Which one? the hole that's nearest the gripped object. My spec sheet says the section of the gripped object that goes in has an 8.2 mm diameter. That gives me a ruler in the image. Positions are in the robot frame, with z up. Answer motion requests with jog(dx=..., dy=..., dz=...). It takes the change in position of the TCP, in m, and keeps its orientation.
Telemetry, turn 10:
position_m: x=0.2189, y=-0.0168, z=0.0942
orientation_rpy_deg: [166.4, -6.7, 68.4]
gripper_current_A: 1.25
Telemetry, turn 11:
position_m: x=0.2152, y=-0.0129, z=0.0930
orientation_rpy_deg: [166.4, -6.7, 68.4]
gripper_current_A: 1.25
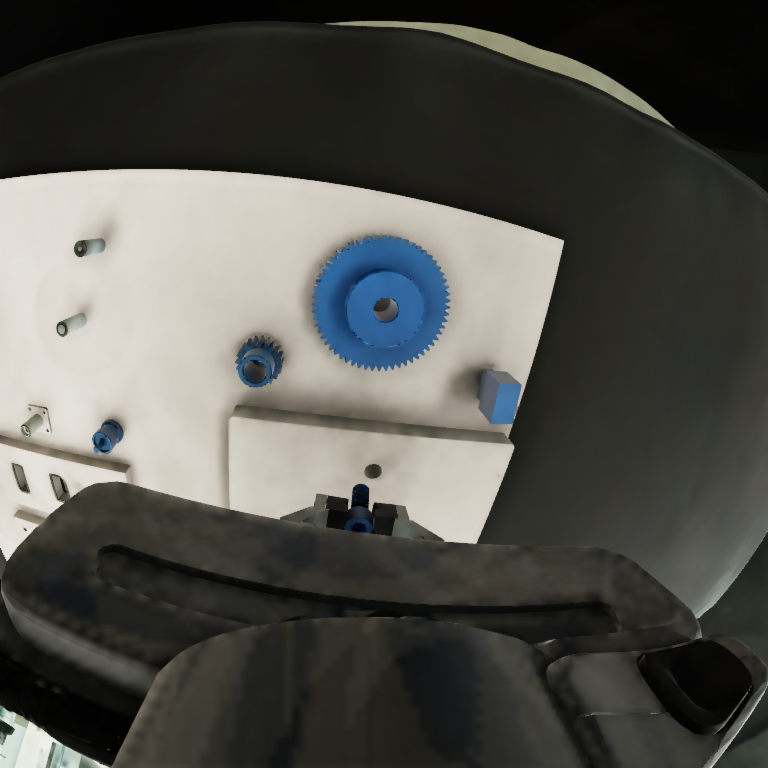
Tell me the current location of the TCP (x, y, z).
x=0.2152, y=-0.0129, z=0.0930
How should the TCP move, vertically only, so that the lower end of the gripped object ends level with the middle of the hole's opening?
jog(dx=0.0000, dy=0.0000, dz=-0.0129)
